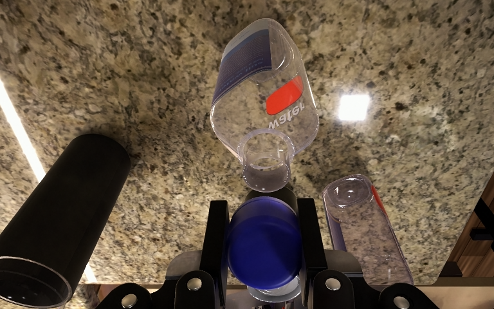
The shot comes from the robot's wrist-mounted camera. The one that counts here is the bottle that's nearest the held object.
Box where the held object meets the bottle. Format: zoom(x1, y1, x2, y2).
zoom(140, 119, 330, 309)
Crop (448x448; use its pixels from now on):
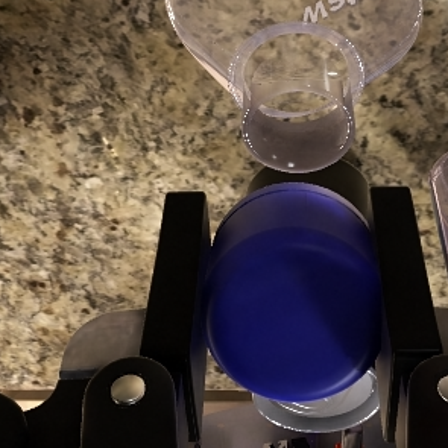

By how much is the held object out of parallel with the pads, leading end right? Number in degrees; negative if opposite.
+0.6

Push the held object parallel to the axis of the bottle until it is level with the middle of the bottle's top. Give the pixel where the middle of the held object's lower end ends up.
[290, 129]

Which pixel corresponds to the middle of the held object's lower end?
[294, 261]

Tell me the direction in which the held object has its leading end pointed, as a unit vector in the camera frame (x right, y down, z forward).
[0.06, -0.20, 0.98]

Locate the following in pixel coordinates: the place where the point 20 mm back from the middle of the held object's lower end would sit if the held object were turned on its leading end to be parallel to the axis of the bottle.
[296, 355]

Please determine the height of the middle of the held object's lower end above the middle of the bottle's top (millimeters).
37.6 mm

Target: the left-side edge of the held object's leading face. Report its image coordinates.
[211, 262]

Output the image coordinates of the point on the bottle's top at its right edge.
[355, 129]

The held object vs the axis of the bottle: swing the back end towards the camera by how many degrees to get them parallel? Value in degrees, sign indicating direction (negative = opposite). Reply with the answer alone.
-24.9

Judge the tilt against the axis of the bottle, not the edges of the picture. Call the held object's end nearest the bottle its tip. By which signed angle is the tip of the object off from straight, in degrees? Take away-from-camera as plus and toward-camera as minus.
+24.9°

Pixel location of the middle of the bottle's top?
[298, 130]

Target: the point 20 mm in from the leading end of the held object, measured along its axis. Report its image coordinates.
[293, 313]

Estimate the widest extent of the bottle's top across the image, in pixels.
115 px

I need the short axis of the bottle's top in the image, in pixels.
87 px

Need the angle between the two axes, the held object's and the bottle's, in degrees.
25.0°
